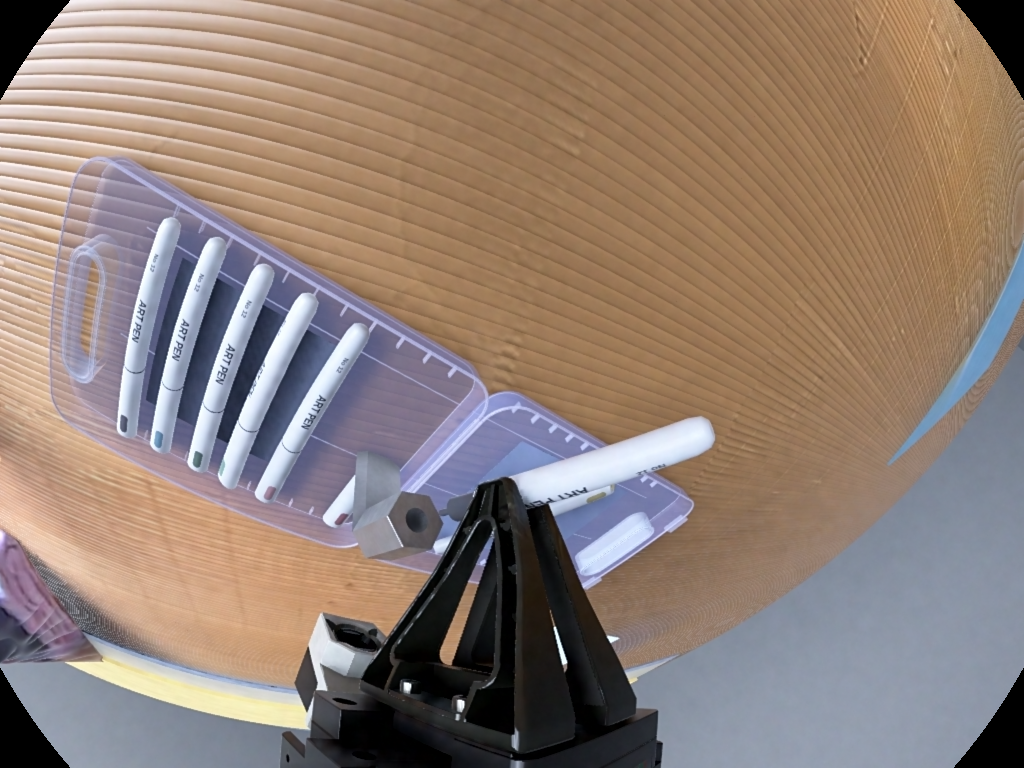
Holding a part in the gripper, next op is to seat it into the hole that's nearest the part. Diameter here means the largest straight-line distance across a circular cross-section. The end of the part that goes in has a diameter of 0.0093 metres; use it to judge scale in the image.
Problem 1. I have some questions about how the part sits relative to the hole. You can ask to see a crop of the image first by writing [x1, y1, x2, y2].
[390, 480, 490, 580]
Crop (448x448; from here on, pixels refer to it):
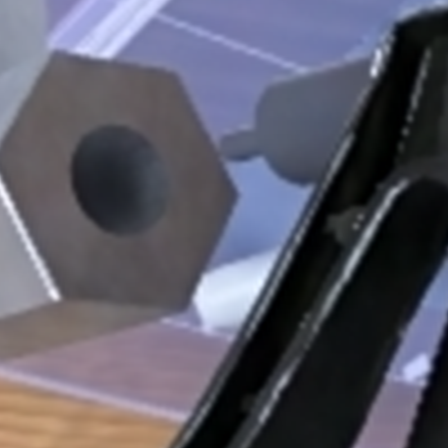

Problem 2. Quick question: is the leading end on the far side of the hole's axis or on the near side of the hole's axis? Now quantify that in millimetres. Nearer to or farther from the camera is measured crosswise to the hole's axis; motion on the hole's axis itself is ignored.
Far side, 2.0 mm

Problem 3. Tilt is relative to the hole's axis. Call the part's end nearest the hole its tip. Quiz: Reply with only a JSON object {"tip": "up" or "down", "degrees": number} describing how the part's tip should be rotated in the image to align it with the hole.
{"tip": "down", "degrees": 6}

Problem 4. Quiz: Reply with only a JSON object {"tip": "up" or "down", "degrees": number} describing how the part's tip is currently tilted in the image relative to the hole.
{"tip": "up", "degrees": 6}

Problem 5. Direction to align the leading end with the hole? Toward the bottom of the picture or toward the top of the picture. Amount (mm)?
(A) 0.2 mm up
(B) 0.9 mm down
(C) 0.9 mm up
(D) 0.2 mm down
C

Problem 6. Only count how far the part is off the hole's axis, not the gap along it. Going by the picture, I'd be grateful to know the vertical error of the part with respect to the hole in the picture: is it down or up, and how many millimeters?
Down, 0.9 mm

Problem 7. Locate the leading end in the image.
[222, 149]

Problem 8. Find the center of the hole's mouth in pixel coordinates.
[120, 180]

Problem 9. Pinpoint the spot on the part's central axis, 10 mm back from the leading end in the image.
[300, 131]

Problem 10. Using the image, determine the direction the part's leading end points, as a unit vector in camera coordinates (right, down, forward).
[-0.76, 0.36, 0.55]

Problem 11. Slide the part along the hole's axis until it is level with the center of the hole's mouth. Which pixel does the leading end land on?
[140, 182]
